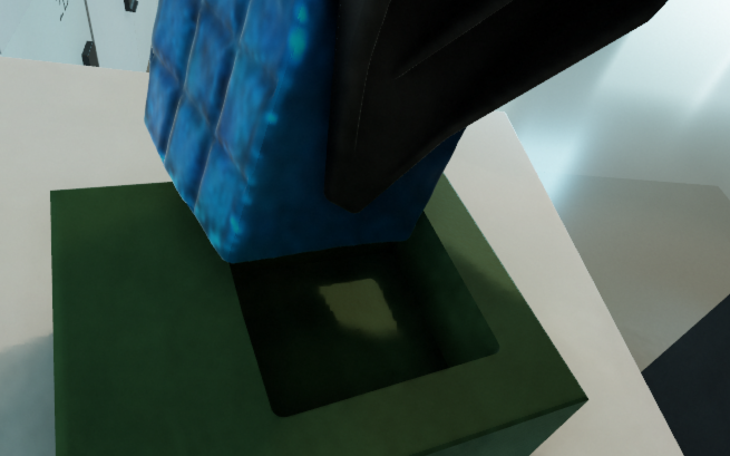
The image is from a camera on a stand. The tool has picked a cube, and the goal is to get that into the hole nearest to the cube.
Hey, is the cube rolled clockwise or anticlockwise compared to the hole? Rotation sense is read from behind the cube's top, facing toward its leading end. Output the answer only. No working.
Anticlockwise

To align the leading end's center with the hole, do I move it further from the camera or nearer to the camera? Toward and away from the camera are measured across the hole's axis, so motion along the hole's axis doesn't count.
Nearer

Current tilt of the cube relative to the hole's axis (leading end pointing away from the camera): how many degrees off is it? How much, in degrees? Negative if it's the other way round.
-13

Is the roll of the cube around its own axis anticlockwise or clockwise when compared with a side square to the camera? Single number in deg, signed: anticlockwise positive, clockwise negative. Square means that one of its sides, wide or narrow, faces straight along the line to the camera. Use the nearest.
35
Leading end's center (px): (278, 185)
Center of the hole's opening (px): (356, 280)
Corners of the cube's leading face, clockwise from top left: (135, 120), (314, 136), (413, 246), (220, 265)
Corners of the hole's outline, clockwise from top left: (214, 208), (411, 189), (507, 356), (270, 420)
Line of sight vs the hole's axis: 40°
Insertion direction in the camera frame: [-0.24, 0.65, 0.72]
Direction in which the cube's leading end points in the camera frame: [-0.40, 0.75, 0.52]
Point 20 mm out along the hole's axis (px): (370, 230)
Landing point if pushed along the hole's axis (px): (276, 213)
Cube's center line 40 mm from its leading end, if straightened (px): (290, 52)
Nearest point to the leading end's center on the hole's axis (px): (363, 254)
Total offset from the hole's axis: 32.9 mm
